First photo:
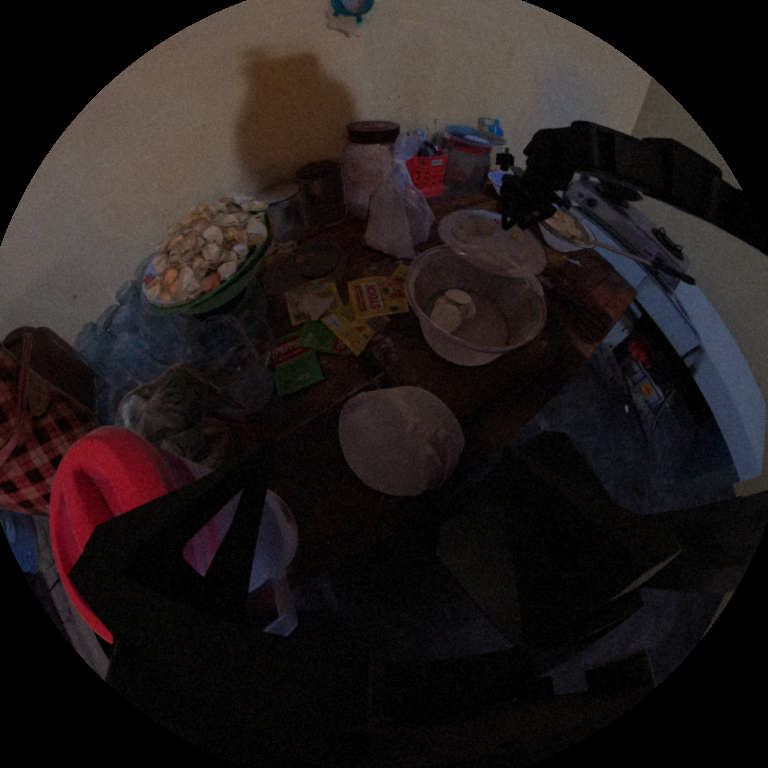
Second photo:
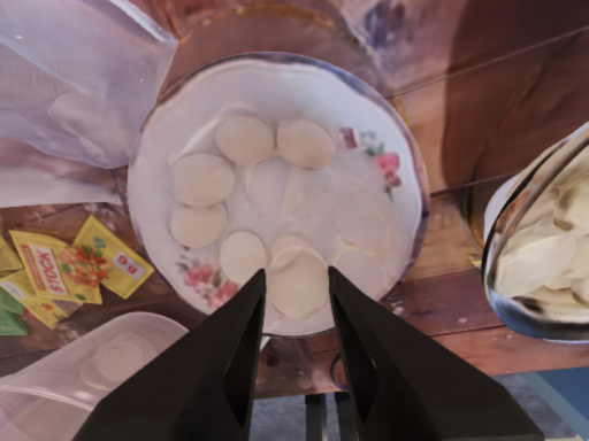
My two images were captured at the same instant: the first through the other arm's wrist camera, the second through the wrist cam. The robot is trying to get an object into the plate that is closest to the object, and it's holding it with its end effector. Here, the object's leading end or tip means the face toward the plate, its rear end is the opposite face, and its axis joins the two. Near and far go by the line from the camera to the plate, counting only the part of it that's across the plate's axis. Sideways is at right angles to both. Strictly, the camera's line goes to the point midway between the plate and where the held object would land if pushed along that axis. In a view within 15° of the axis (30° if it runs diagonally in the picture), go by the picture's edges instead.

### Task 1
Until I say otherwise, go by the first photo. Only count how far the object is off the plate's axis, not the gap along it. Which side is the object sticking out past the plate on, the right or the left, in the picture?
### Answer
right
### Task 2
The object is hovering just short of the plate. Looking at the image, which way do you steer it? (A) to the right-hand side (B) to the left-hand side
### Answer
B
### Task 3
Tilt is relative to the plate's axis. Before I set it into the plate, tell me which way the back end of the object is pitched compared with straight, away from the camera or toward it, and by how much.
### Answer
Toward the camera by 5°
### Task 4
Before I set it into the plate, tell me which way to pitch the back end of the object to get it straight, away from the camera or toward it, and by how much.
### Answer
Away from the camera by 5°
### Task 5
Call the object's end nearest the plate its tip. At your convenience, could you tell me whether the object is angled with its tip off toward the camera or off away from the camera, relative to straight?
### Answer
Away
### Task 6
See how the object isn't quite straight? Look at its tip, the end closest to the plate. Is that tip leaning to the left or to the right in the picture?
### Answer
Left
